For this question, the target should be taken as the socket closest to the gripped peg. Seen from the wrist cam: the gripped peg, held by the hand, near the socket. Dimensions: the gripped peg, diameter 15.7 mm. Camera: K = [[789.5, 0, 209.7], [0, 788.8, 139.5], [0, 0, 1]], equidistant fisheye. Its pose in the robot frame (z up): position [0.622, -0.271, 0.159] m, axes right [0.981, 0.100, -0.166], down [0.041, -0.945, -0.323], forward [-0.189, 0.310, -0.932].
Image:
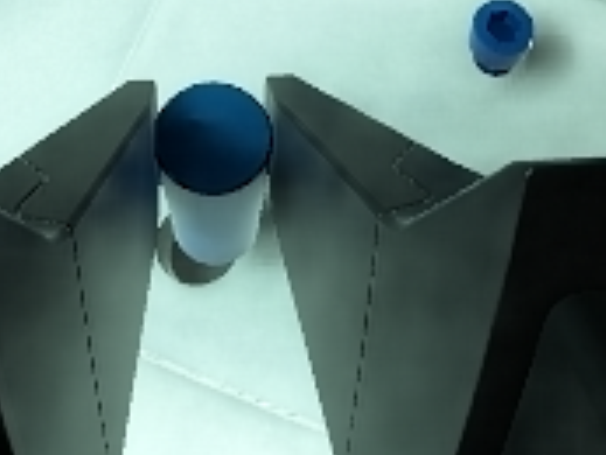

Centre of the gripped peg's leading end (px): (215, 224)
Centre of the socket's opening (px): (196, 243)
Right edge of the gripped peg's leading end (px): (257, 224)
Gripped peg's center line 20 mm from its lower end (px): (214, 196)
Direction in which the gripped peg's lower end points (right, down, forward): [0.01, 0.33, 0.94]
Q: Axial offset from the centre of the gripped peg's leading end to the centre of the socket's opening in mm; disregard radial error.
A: Can't tell exactly from this far: roughly 0 to 13 mm. A closer look would help.
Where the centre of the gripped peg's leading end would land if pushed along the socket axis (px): (222, 233)
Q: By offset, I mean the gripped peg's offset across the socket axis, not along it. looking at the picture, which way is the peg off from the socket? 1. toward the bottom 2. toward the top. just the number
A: 2
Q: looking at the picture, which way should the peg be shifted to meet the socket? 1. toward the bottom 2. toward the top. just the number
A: 1
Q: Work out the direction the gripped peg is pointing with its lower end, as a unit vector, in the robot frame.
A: [-0.15, -0.02, -0.99]
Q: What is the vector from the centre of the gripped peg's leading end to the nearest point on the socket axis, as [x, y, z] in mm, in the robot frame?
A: [-4.8, -2.3, 0.0]
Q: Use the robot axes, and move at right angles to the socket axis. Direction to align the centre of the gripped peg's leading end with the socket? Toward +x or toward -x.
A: -x
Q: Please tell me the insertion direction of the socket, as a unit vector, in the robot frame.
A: [0.00, 0.00, -1.00]
